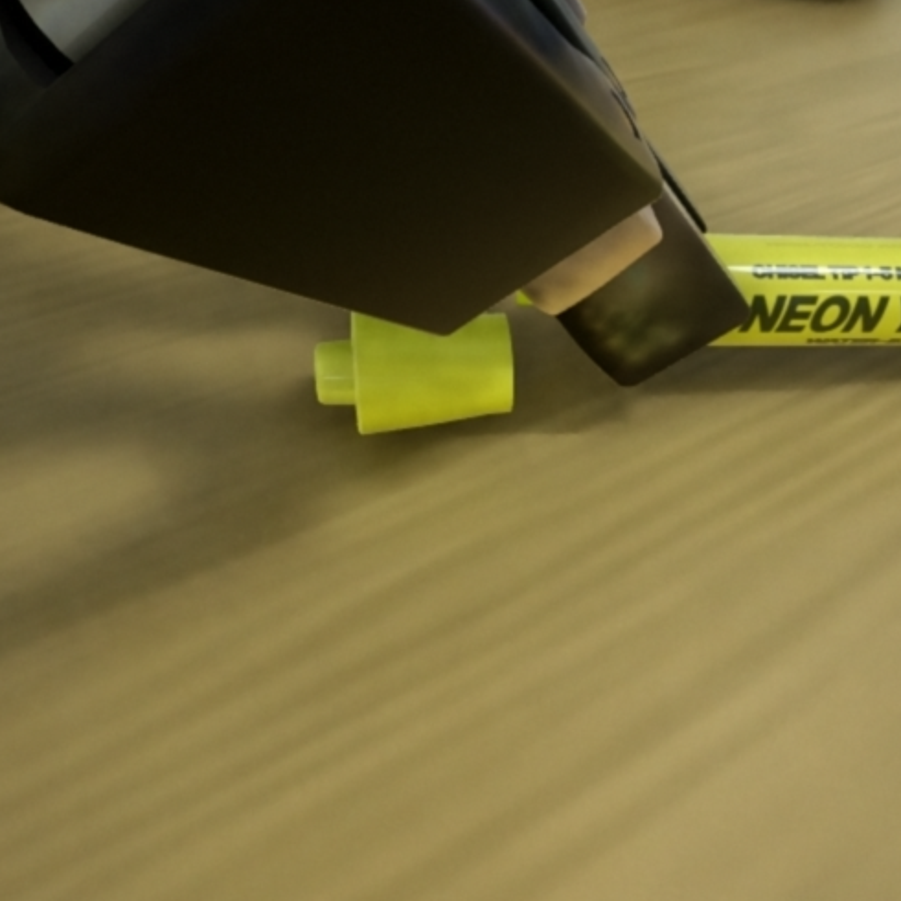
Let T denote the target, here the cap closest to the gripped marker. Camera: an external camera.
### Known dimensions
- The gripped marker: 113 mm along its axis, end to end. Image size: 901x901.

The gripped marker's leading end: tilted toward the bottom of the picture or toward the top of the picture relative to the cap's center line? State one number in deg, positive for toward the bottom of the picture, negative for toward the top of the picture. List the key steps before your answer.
Leading end at (516, 291)
50 mm back along its center line: (831, 293)
If it were straight, that would be at (839, 275)
The difference has a component of 17.5 px toward the bottom of the picture
At about 6.49 px/mm, that's 17.5 / 6.49 = 2.7 mm
Its back end leans asin(2.7 / 50) = 3° that way, so its leading end points toward the top of the picture
Final answer: -3
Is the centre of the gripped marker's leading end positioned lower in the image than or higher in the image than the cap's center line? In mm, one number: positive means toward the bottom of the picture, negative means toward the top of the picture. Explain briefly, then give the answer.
Leading end at (516, 291), cap at (506, 362)
Gap along the axis ≈ 1.7 mm
Pushed straight in, it lands at (504, 291)
Its miss has a component of 70.9 px toward the top of the picture
Scale that way ≈ 6.75 px/mm
Offset = 70.9 / 6.75 = 10.5 mm
Final answer: -10.5
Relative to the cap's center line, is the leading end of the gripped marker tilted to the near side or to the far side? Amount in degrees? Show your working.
Leading end at (516, 291)
50 mm back along its center line: (831, 293)
If it were straight, that would be at (839, 275)
The difference has a component of 8.3 px to the far side
At about 2.89 px/mm, that's 8.3 / 2.89 = 2.9 mm
Its back end leans asin(2.9 / 50) = 3° that way, so its leading end points to the near side
Final answer: 3 degrees to the near side
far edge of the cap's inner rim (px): (501, 361)
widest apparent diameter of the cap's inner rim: 87 px
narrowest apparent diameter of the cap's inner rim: 10 px
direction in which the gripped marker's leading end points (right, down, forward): [-0.98, 0.01, -0.18]
